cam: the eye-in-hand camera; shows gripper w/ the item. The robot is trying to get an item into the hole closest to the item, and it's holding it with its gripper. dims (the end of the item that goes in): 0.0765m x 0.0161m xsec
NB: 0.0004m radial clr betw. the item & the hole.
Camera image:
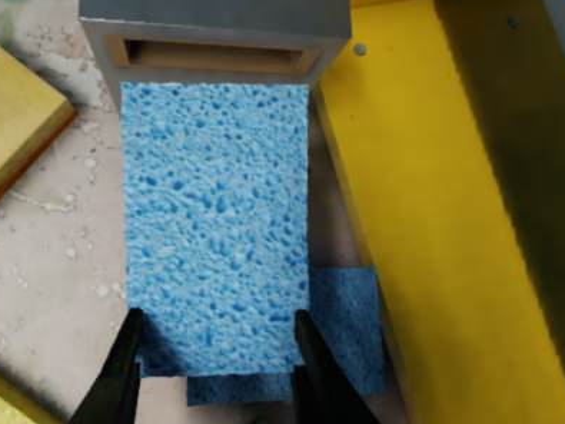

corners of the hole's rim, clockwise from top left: [123, 38], [304, 50], [290, 73], [129, 64]
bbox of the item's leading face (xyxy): [119, 81, 308, 96]
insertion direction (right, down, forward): [-0.01, -0.99, 0.13]
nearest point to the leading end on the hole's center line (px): [214, 94]
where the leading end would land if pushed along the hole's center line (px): [214, 51]
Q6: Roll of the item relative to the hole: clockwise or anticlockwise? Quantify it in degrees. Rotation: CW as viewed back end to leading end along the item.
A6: 3.8° anticlockwise
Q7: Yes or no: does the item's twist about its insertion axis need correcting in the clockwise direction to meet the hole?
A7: Yes
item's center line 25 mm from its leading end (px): [215, 148]
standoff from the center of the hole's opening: 17 mm
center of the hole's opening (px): [214, 57]
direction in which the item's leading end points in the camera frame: [-0.02, -1.00, -0.02]
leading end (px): [214, 89]
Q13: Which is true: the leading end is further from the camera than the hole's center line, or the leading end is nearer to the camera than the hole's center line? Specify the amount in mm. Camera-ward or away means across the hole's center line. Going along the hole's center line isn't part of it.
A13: 4 mm nearer
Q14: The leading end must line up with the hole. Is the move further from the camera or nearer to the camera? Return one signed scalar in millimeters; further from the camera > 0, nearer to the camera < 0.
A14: 4
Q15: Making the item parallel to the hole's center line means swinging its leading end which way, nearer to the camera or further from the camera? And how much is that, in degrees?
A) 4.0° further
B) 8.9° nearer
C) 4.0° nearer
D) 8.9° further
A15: D
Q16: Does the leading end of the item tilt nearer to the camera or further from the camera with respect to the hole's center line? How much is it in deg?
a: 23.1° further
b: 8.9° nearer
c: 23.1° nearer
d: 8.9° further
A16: b
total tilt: 8.9°
